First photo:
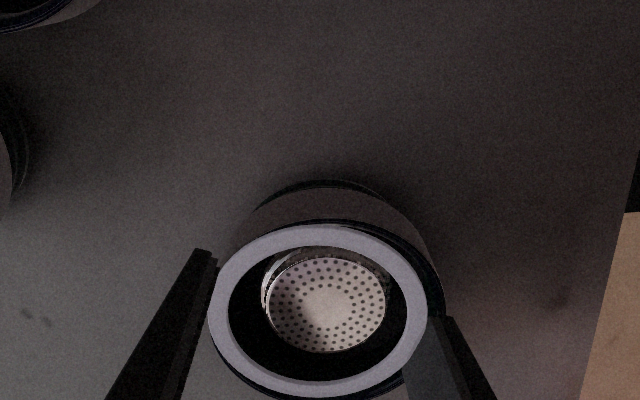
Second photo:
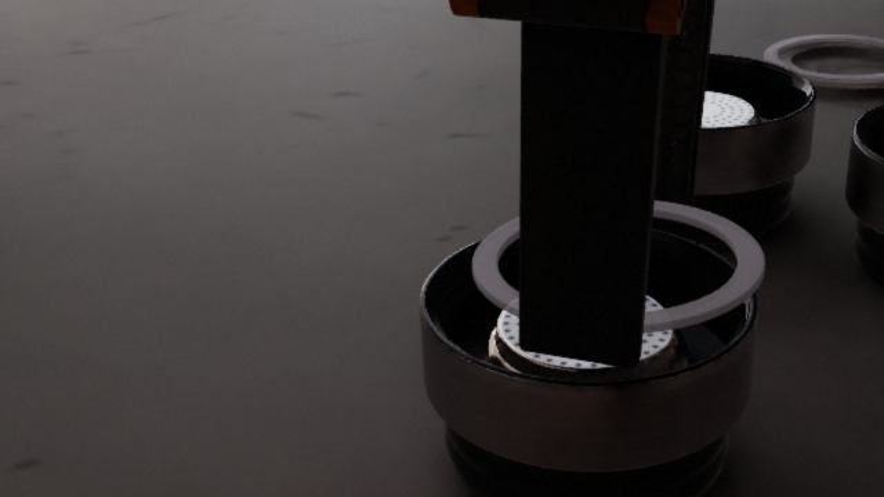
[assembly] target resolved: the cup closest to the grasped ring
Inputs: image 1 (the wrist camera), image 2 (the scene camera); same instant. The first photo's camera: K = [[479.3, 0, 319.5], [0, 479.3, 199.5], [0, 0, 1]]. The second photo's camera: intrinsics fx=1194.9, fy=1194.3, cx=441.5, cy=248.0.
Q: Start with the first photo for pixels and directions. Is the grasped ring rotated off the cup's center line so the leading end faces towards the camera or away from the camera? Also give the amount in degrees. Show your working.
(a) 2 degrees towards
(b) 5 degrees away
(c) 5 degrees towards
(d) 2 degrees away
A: Leading end at [317, 317]
10 mm back along its center line: [317, 344]
If it were straight, that would be at [318, 343]
The difference has a component of 0.8 px away from the camera
At about 3.04 px/mm, that's 0.8 / 3.04 = 0.3 mm
Its tail end leans asin(0.3 / 10) = 2° that way, so its leading end points towards the camera
So: a
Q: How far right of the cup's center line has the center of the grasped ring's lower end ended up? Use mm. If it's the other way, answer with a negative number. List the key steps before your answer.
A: Leading end at [317, 317], cup at [327, 323]
Gap along the axis ≈ 4.9 mm
Pushed straight in, it lands at [317, 305]
Its miss has a component of 9.3 px left
Scale that way ≈ 3.53 px/mm
Offset = 9.3 / 3.53 = 2.6 mm
So: -2.6
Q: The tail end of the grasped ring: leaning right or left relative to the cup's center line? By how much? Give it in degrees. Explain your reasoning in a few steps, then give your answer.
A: Leading end at [317, 317]
10 mm back along its center line: [317, 344]
If it were straight, that would be at [318, 343]
The difference has a component of 0.9 px left
At about 3.96 px/mm, that's 0.9 / 3.96 = 0.2 mm
Its tail end leans asin(0.2 / 10) = 1° that way, so its leading end points right
So: Left, 1 degree
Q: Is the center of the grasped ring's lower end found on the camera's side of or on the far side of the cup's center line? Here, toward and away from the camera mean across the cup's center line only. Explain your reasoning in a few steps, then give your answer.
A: The first photo: leading end at [317, 317], cup at [327, 323]
The second photo: leading end at [616, 263], cup at [586, 293]
Let g be the gap along the axis, d the offset away from the first photo's camera, and s the offset to the right in the first photo
s ≈ -2.6 mm
In the first photo it looks -1.7 mm out along the axis: 0.65 g + 0.76 d + 0.01 s = -1.7
In the second photo it looks 6.1 mm out along the axis: 0.88 g - 0.07 d - 0.48 s = 6.1
Solving: g = 5.0 mm, d = -6.5 mm
So: Camera's side
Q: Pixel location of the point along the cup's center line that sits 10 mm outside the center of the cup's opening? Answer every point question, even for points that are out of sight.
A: [328, 348]
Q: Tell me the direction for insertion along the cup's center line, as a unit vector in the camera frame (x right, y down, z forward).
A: [-0.02, -0.44, 0.90]
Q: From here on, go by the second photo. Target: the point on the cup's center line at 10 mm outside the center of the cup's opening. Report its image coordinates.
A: [586, 249]
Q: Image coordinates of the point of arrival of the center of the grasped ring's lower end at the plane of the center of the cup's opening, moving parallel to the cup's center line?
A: [615, 285]
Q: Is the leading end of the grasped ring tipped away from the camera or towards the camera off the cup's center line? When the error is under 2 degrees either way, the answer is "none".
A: none
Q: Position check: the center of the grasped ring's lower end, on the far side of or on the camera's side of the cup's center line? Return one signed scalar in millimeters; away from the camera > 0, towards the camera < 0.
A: 3.7
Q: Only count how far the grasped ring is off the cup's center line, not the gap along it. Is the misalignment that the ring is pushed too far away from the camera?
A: Yes
